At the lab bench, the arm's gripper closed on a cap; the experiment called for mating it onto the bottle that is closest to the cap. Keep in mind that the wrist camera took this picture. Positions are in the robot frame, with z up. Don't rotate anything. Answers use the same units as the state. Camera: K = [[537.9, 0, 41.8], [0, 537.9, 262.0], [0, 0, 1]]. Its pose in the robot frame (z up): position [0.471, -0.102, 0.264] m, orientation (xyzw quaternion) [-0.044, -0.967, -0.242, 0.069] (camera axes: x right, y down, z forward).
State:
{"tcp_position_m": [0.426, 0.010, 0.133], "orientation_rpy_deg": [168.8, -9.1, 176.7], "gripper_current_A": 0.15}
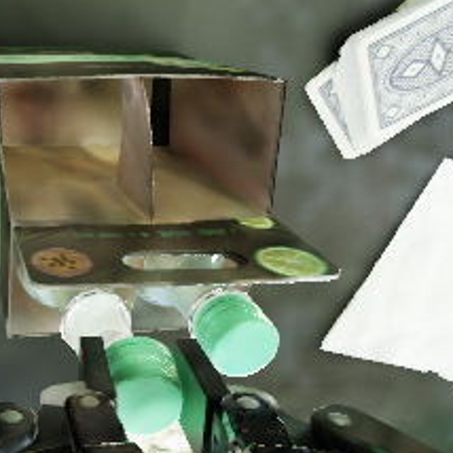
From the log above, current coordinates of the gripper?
[0.426, 0.010, 0.133]
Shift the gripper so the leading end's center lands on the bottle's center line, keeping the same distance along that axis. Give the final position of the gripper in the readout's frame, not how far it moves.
[0.432, 0.012, 0.133]
